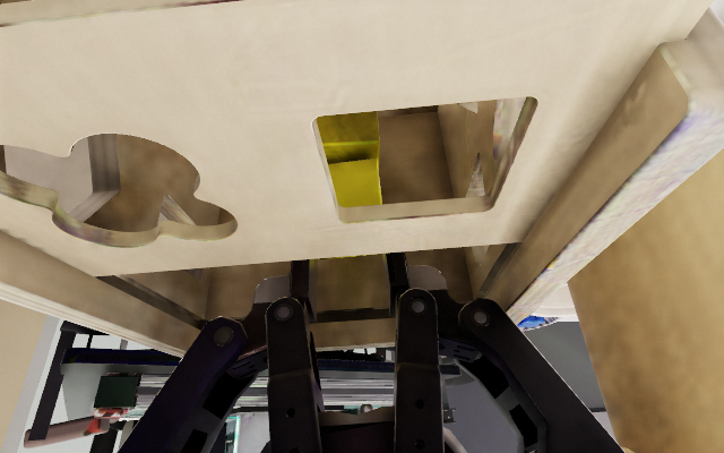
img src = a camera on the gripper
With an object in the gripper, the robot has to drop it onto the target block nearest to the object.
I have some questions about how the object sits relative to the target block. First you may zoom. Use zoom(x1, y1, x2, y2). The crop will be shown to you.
zoom(270, 100, 410, 240)
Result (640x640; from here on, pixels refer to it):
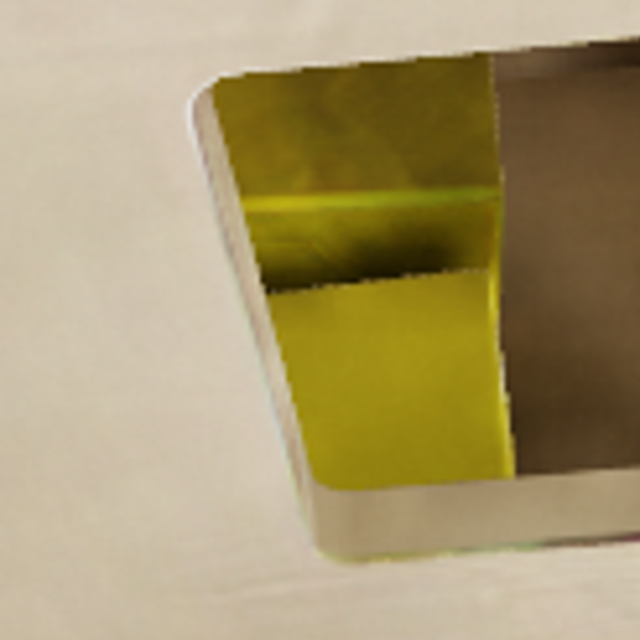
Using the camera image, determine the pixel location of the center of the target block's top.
(342, 305)
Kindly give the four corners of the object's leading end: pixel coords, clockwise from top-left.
(148, 304), (489, 263), (513, 445), (221, 478)
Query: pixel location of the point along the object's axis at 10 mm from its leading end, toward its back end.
(348, 471)
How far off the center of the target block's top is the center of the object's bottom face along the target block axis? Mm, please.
5.6 mm
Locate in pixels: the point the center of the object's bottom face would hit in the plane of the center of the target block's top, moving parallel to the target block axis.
(342, 331)
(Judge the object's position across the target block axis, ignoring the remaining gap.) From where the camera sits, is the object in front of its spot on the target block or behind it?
behind
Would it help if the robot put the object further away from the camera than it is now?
No
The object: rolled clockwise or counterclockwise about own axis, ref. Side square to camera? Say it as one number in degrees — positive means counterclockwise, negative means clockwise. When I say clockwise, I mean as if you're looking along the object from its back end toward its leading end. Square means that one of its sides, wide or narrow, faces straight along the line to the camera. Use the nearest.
7
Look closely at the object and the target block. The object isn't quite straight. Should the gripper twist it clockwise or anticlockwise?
clockwise
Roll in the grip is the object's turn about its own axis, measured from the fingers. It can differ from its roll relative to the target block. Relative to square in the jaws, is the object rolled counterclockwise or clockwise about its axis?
Counterclockwise
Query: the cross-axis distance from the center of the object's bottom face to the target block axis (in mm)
4.0 mm
